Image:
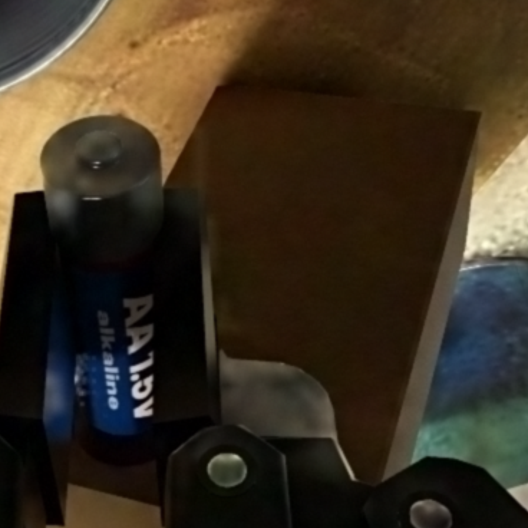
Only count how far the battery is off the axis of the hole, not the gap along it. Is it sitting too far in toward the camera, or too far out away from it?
Too far out away from it
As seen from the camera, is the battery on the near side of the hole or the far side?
far
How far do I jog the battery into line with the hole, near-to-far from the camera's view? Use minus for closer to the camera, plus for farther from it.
-1.8 mm
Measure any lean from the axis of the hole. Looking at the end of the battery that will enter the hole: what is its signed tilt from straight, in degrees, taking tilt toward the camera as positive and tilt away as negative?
-6.1°
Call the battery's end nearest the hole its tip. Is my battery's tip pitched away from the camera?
Yes.
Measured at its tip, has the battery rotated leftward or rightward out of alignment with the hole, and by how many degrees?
Leftward, 2.7°
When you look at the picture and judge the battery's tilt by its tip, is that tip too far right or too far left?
The tip is too far left.
